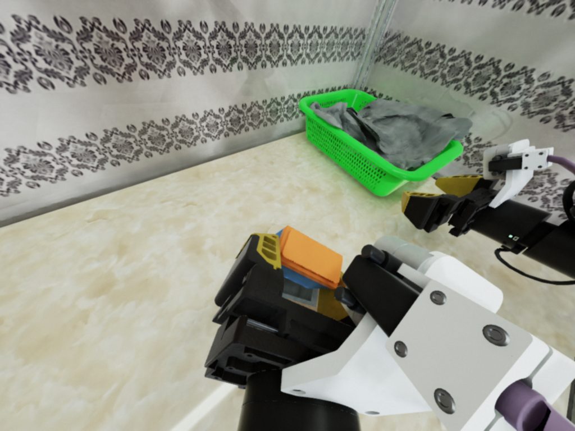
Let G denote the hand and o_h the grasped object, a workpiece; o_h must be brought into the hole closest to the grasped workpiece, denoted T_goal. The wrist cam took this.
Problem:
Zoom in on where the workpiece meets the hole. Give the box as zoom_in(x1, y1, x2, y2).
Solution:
zoom_in(220, 220, 340, 340)
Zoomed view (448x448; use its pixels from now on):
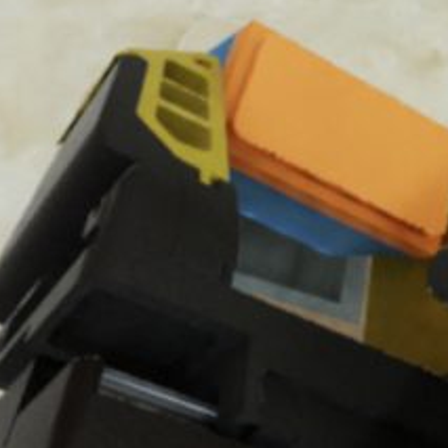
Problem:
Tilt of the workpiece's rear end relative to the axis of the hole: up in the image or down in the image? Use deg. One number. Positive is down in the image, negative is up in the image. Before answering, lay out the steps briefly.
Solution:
Leading end at (257, 161)
50 mm back along its center line: (350, 136)
If it were straight, that would be at (351, 138)
The difference has a component of 2.3 px up in the image
At about 4.4 px/mm, that's 2.3 / 4.4 = 0.5 mm
Its rear end leans asin(0.5 / 50) = 1° that way, so its leading end points down in the image
Answer: -1
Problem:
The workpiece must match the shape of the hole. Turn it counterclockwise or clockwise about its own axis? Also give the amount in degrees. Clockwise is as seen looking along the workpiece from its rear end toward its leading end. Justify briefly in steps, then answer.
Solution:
Across its leading end, its midline runs from (239, 213) to (273, 113)
Matched to the hole, that would run from (244, 215) to (269, 111)
So it's rolled about 6° clockwise
Answer: Counterclockwise, 6°
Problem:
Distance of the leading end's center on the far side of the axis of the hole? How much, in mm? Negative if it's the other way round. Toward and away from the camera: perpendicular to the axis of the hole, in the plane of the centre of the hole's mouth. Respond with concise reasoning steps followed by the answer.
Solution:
Leading end at (257, 161), hole at (254, 207)
Gap along the axis ≈ 1.4 mm
Pushed straight in, it lands at (255, 161)
Its miss has a component of 8.3 px away from the camera
Scale that way ≈ 3.01 px/mm
Offset = 8.3 / 3.01 = 2.8 mm
Answer: 2.8
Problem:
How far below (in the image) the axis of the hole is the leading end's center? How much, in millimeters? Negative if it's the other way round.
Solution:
-12.8
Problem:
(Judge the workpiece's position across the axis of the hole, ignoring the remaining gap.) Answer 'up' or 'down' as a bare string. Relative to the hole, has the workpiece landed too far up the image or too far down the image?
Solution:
up
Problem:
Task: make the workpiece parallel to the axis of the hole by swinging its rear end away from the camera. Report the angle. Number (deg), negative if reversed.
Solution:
0
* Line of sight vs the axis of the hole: 26°
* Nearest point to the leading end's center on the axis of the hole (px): (256, 207)
